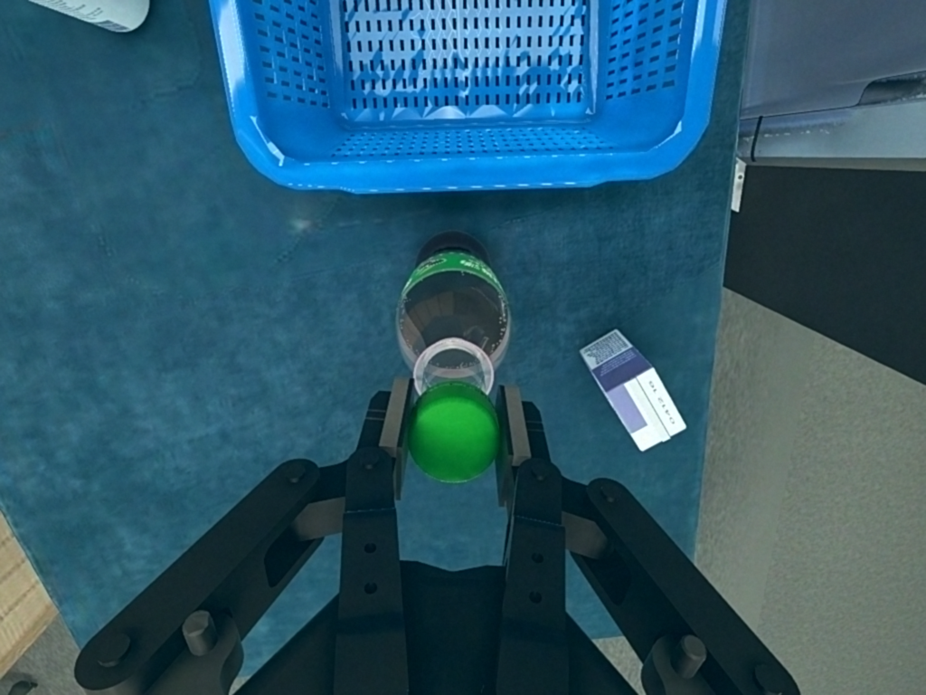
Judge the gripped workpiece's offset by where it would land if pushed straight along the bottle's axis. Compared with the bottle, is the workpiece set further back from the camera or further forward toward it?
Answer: Further back

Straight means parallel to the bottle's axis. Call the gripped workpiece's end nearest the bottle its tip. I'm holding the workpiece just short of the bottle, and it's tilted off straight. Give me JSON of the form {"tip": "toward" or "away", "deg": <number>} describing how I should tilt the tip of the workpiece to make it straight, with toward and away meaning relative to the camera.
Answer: {"tip": "toward", "deg": 9}
